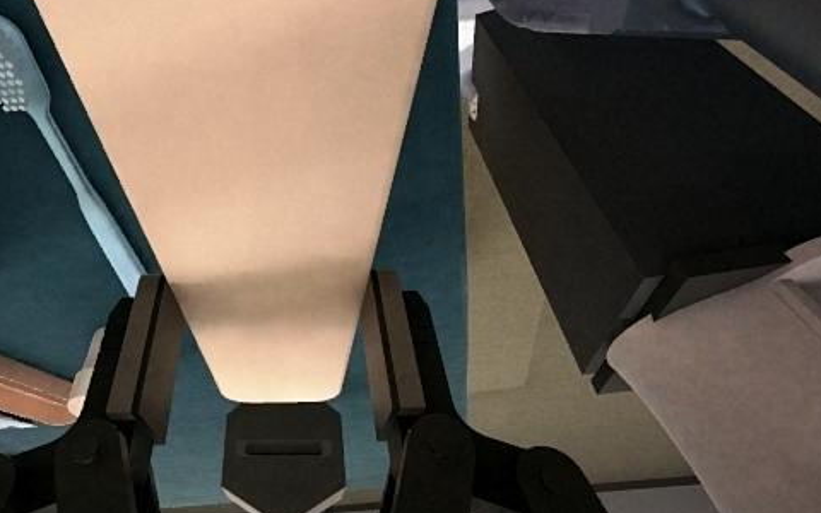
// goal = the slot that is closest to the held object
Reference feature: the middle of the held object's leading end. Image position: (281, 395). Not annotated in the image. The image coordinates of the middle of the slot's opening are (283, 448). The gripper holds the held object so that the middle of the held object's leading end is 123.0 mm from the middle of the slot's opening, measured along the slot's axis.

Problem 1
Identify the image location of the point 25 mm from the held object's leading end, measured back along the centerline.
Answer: (279, 376)

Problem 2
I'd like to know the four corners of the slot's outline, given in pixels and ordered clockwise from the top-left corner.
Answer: (245, 441), (322, 441), (322, 455), (244, 455)

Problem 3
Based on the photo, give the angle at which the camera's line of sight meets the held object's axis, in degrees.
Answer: 18

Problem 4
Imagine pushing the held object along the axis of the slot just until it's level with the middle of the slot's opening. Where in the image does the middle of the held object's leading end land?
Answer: (287, 465)

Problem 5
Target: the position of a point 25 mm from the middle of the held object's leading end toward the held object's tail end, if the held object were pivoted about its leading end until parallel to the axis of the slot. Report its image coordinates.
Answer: (279, 372)

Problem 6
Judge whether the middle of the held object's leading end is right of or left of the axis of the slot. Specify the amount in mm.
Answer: 2.4 mm right

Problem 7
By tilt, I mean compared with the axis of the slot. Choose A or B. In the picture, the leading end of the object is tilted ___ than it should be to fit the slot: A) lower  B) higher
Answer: B

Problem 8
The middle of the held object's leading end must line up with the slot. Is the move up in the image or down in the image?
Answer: Up

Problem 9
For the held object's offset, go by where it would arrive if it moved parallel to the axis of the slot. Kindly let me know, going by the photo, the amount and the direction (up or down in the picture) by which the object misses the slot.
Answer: Down, 10.7 mm

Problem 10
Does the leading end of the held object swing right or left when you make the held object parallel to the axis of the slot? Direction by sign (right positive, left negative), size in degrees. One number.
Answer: 0
